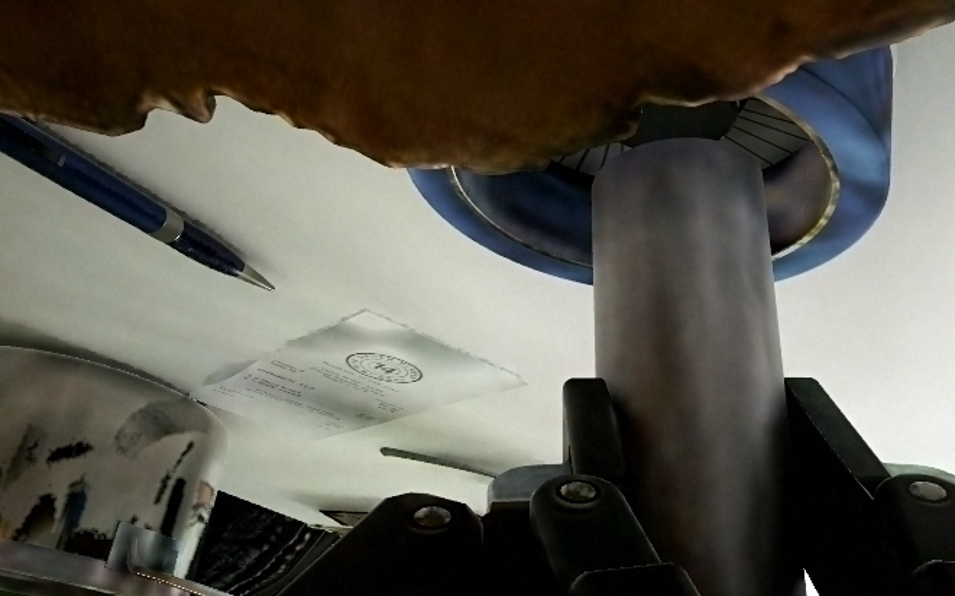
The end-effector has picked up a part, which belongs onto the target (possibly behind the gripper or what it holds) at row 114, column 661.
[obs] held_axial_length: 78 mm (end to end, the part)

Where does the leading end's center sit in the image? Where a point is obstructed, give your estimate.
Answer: (676, 188)
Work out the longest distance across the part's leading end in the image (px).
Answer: 172 px
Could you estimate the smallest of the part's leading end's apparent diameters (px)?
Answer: 92 px
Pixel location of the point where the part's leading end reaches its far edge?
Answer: (670, 231)
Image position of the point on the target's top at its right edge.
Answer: (737, 121)
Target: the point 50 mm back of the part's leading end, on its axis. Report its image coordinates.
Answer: (692, 445)
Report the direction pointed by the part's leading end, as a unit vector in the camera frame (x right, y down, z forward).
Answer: [0.01, -0.91, 0.41]
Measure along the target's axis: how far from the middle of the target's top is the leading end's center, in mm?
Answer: 20.0 mm
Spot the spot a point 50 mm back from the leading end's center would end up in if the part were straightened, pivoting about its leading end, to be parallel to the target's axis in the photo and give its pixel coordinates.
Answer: (645, 444)
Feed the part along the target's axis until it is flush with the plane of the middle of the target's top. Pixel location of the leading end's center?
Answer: (686, 100)
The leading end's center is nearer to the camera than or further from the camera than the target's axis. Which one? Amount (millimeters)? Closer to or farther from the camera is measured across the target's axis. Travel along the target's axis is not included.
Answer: Nearer, 5.3 mm
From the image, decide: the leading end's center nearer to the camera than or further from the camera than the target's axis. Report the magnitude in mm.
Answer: Nearer, 5.3 mm
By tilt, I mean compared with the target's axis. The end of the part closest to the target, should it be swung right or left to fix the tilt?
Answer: It should be swung right.
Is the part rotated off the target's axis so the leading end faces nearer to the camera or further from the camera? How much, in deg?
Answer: Further, 1.4 degrees
